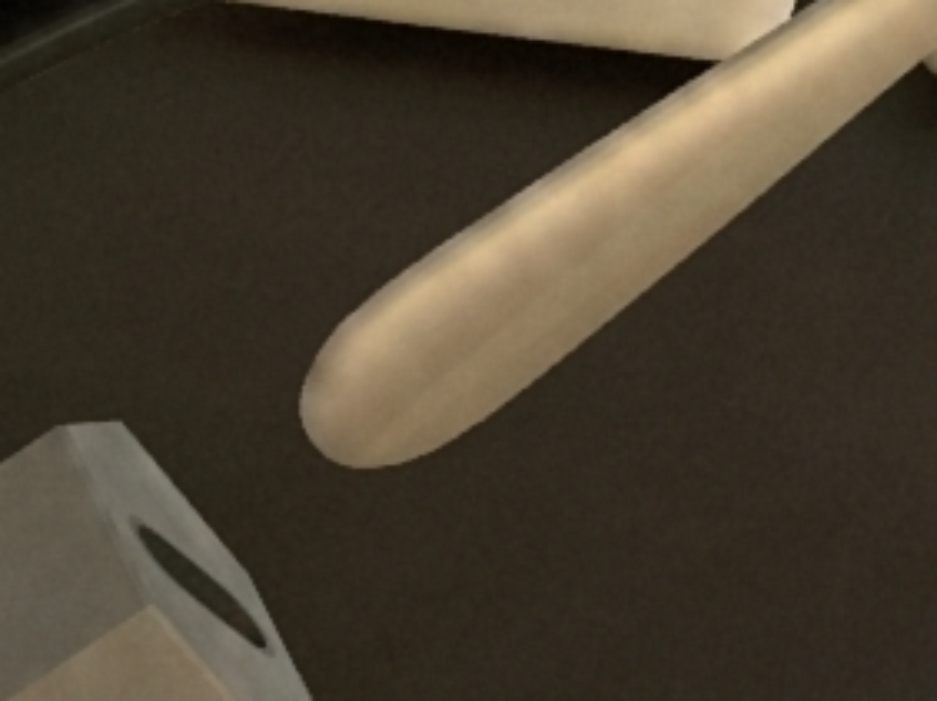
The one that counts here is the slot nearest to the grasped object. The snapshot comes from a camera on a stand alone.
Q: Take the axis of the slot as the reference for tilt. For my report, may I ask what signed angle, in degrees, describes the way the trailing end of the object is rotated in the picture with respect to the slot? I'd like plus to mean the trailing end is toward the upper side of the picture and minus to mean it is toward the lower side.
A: +3°
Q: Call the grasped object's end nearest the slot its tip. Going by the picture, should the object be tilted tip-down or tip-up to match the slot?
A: tip-up
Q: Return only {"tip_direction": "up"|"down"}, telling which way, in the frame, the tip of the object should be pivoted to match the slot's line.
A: {"tip_direction": "up"}
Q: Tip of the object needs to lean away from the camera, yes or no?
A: Yes
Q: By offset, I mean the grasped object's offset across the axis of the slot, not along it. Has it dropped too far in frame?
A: No
